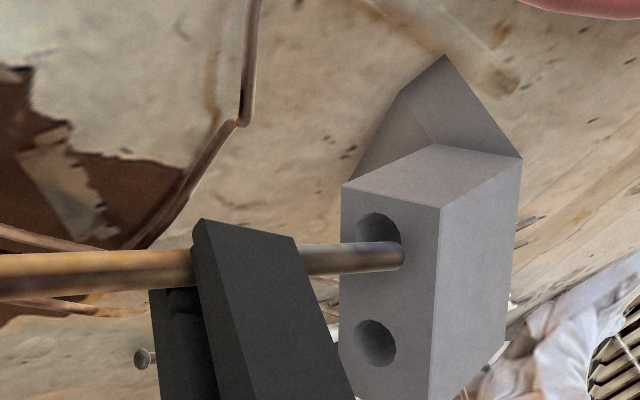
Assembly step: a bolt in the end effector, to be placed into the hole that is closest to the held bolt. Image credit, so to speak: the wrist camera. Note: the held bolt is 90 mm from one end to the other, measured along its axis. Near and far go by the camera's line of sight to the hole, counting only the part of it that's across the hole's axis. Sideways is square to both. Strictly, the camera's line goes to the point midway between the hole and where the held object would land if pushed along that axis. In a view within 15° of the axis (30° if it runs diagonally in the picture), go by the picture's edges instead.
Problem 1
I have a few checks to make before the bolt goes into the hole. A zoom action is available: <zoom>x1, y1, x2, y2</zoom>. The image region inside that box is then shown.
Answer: <zoom>290, 180, 500, 390</zoom>
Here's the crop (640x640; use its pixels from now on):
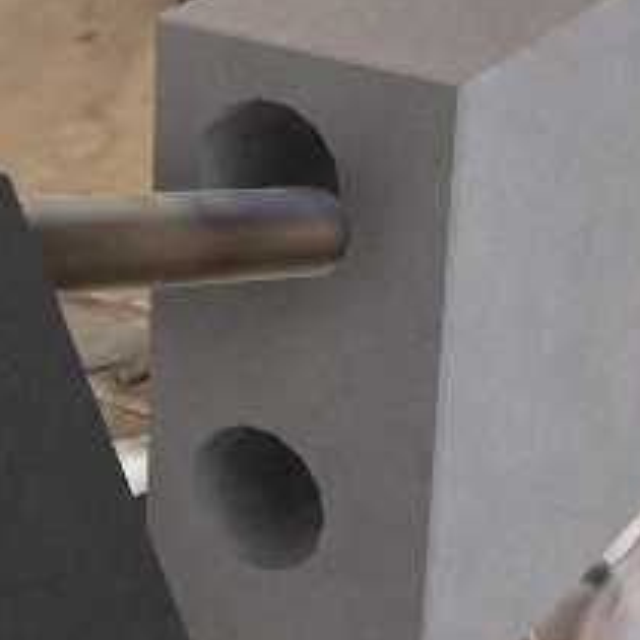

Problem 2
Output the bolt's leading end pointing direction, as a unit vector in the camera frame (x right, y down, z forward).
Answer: [0.70, 0.02, 0.72]

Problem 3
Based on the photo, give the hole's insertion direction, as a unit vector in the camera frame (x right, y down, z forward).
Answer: [0.58, -0.26, 0.77]

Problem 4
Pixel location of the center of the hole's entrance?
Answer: (268, 177)

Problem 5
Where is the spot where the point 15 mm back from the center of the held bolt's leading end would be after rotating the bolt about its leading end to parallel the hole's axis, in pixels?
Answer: (198, 312)

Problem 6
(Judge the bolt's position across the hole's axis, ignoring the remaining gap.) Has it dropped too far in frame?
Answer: Yes

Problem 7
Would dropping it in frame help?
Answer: No

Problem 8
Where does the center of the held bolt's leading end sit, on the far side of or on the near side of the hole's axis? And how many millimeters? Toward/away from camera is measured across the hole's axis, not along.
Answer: near side, 2.6 mm

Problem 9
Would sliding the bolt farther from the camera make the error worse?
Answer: No

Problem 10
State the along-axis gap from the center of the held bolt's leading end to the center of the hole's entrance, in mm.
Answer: 1.3 mm

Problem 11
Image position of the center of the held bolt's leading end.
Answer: (325, 230)

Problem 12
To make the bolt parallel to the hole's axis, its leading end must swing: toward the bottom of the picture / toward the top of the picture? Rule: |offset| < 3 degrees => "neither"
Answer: up

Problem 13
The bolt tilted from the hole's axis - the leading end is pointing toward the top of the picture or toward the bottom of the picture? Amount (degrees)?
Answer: down, 18 degrees

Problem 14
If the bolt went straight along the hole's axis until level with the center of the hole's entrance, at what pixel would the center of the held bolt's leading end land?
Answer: (335, 223)

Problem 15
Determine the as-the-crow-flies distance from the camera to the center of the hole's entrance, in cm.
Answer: 14.9 cm

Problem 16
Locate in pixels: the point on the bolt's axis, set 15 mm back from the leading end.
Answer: (167, 239)
